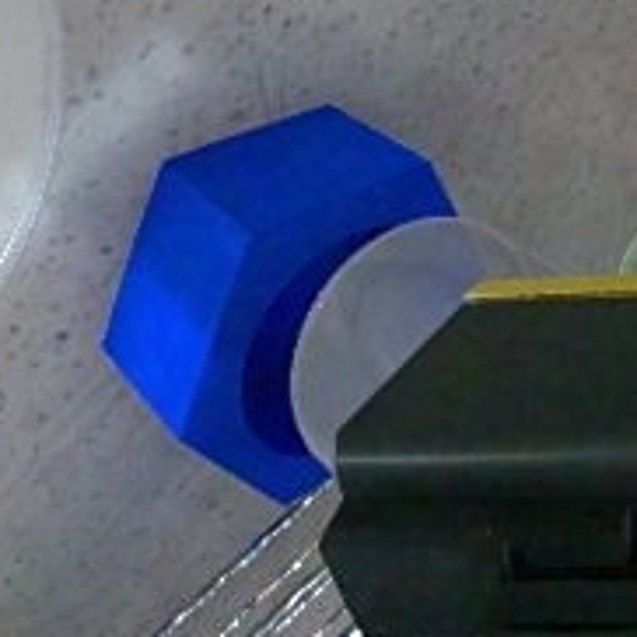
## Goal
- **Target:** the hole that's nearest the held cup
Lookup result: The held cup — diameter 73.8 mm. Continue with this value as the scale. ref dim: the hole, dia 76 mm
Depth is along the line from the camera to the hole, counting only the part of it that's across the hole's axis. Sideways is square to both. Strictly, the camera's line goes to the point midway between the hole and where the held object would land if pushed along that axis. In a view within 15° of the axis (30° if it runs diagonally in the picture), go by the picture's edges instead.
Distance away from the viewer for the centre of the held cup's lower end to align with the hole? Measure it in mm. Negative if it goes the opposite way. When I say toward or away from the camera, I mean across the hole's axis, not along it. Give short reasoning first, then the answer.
Leading end at (422, 356), hole at (350, 347)
Gap along the axis ≈ 31.9 mm
Pushed straight in, it lands at (343, 296)
Its miss has a component of 35.9 px toward the viewer
Scale that way ≈ 2.18 px/mm
Offset = 35.9 / 2.18 = 16.5 mm
Answer: +16.5
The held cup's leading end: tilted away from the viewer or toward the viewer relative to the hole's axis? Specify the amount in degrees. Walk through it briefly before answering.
If it were straight, the held cup would be seen about 58° from end-on
It's seen about 43° from end-on
Its rear end leans 58 - 43 = 15° toward the viewer, so its leading end points away from the viewer
Answer: away, 15 deg
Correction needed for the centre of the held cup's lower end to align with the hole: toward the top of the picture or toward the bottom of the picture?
down
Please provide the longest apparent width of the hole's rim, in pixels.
263 px
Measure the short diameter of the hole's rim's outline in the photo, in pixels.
158 px
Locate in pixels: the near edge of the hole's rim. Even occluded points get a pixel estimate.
(278, 293)
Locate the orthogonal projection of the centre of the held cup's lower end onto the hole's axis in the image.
(426, 406)
